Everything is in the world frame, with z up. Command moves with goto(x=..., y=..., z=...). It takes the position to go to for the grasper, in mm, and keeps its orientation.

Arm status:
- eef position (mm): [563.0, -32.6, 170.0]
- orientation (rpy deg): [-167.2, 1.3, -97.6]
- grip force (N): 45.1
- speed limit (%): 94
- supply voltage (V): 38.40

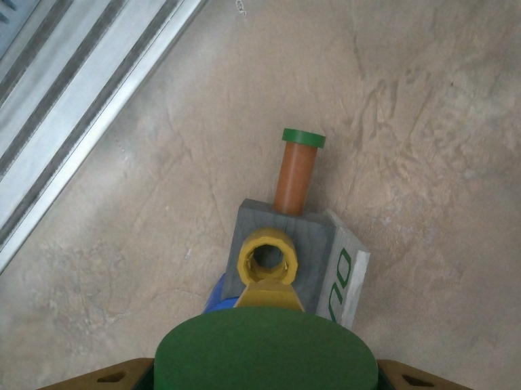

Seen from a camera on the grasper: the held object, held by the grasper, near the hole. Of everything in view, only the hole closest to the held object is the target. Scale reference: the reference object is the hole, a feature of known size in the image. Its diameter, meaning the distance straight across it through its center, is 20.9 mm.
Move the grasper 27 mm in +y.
goto(x=563.0, y=-5.6, z=170.0)
